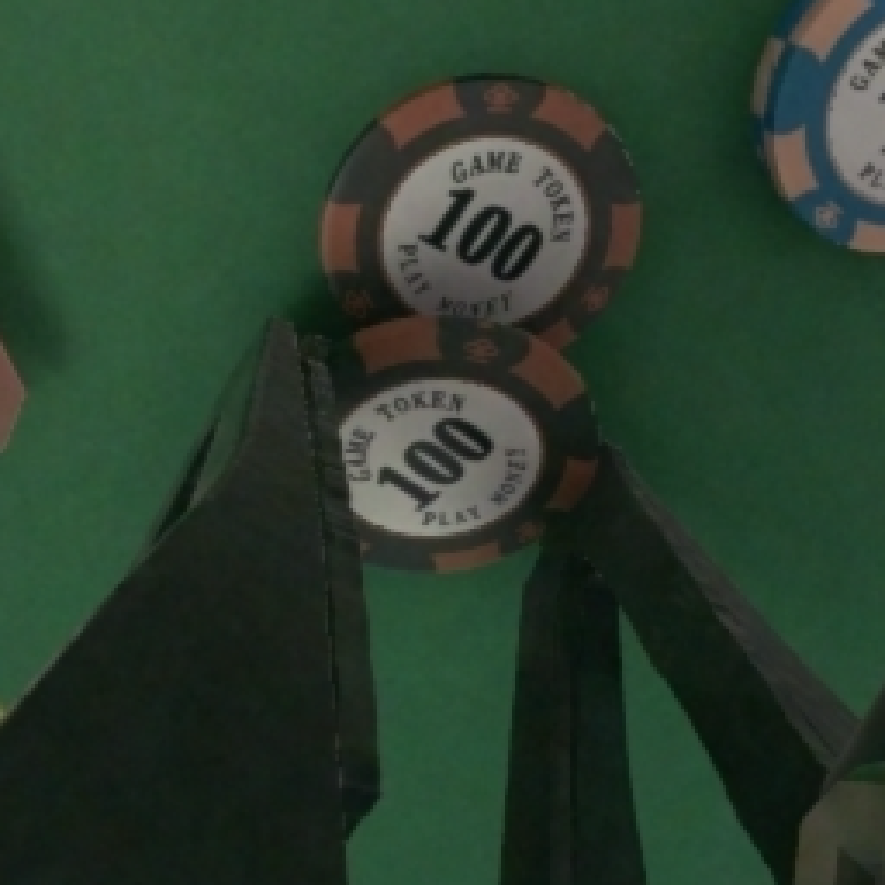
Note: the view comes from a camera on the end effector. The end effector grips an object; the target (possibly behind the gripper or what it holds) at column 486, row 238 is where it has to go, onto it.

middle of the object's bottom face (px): (434, 442)
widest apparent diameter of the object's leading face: 325 px
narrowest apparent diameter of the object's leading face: 242 px
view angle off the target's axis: 29°
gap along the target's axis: 5.9 mm
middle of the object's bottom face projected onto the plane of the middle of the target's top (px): (427, 413)
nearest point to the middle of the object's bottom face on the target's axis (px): (497, 260)
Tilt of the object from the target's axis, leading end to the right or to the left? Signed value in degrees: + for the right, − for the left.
+8
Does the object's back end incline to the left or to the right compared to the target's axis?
left
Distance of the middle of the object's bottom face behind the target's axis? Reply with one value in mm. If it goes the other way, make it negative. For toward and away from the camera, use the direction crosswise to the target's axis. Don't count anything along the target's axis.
+21.1
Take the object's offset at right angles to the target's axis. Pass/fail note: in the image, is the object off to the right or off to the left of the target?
Off to the left
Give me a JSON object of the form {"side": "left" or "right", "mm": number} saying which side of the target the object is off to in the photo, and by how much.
{"side": "left", "mm": 14.1}
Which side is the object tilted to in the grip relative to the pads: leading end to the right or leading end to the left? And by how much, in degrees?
Can't tell exactly from this view: somewhere between 6° left and 27° right. A closer look or another angle would help.
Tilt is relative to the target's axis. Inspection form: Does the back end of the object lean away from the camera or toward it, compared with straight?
The back end leans 5° away from the camera.
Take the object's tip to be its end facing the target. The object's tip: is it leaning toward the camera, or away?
toward
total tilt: 9°
